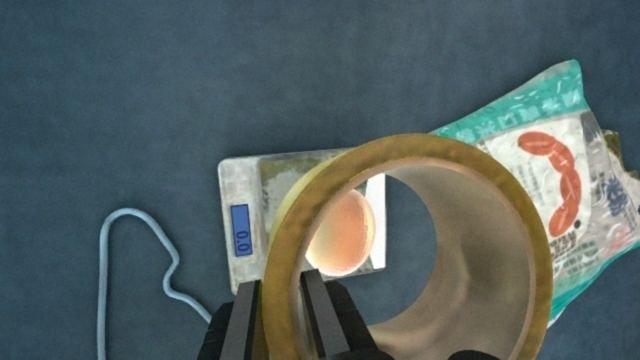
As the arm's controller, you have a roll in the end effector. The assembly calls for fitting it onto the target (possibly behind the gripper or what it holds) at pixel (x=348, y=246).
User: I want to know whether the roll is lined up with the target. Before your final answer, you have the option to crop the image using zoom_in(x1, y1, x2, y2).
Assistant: zoom_in(220, 90, 490, 360)
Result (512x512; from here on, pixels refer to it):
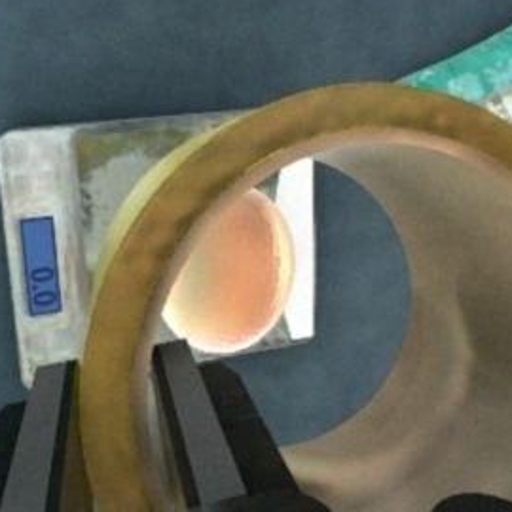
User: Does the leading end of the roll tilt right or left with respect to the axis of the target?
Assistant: Right
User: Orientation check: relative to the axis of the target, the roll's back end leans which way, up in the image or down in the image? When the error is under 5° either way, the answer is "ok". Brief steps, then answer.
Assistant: Leading end at (278, 300)
50 mm back along its center line: (379, 375)
If it were straight, that would be at (385, 418)
The difference has a component of 41.6 px up in the image
At about 5.22 px/mm, that's 41.6 / 5.22 = 8.0 mm
Its back end leans asin(8.0 / 50) = 9° that way, so its leading end points down in the image
Answer: Up
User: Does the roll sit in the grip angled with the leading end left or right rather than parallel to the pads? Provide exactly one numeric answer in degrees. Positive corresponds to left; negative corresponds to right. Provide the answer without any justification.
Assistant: 0
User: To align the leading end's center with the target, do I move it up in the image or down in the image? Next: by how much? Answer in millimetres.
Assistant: Down, 4.9 mm
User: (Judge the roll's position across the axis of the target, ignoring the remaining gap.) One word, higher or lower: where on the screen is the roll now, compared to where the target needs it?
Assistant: higher
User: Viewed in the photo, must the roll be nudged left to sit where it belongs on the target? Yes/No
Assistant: Yes
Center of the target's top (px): (243, 296)
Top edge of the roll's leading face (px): (273, 117)
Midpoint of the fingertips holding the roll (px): (122, 424)
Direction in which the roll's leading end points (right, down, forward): [-0.17, 0.01, 0.99]
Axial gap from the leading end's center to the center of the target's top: 14.9 mm
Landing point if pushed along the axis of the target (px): (260, 280)
